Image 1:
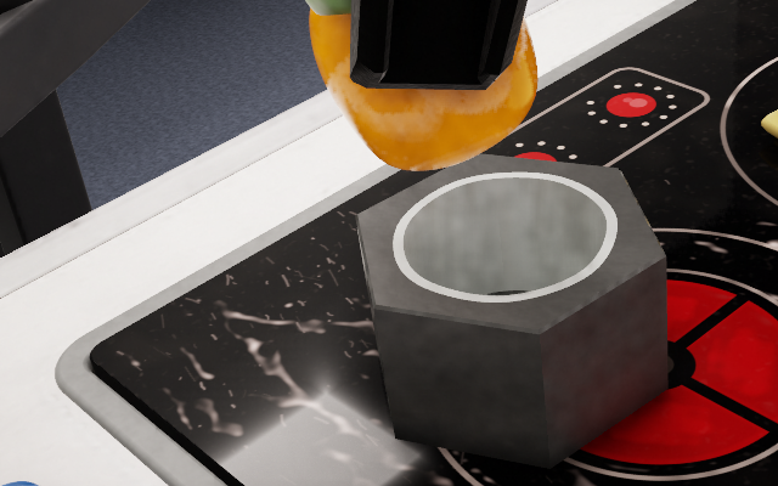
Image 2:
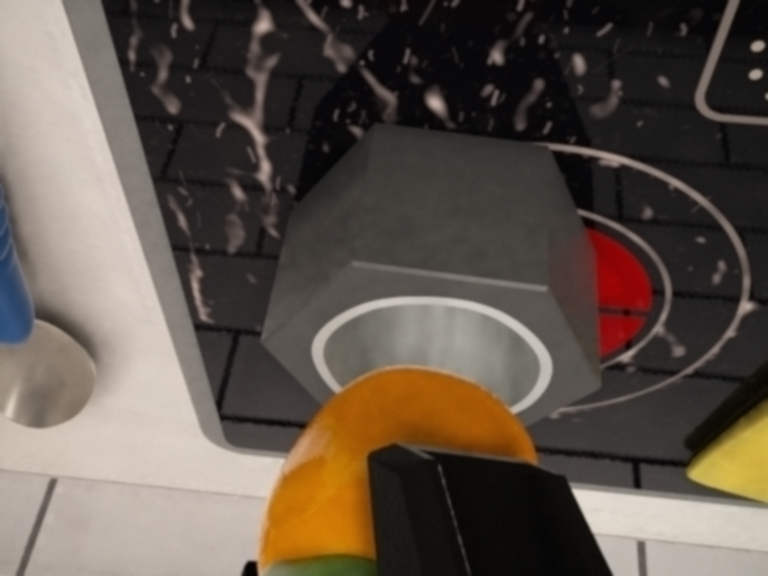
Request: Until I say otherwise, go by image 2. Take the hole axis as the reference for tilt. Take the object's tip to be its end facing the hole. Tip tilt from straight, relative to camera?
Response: 11° away from the camera.
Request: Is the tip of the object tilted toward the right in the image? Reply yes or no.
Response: yes
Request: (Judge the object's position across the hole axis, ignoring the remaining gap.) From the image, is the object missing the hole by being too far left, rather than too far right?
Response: No
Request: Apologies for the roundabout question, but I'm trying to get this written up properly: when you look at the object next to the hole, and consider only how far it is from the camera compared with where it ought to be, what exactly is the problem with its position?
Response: It's too close to the camera
